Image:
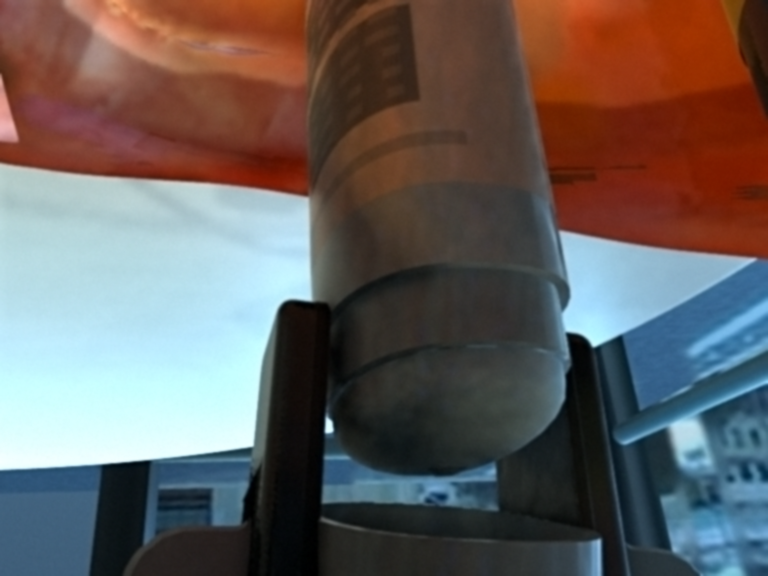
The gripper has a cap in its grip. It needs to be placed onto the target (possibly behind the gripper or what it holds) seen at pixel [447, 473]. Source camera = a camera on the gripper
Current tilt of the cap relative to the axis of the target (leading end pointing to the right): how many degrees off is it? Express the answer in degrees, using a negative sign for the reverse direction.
7.9
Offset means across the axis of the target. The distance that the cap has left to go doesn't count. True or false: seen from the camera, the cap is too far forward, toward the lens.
True
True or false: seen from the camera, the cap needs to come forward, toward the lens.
False
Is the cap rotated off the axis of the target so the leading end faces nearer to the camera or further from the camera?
nearer
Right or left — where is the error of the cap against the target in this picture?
Left
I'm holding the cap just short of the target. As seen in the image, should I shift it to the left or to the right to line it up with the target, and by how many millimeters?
To the right, 1.9 mm
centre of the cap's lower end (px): (435, 517)
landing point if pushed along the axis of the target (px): (431, 471)
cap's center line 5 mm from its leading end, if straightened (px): (440, 562)
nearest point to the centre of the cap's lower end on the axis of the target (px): (451, 518)
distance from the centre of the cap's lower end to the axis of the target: 3.1 mm
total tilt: 13.1°
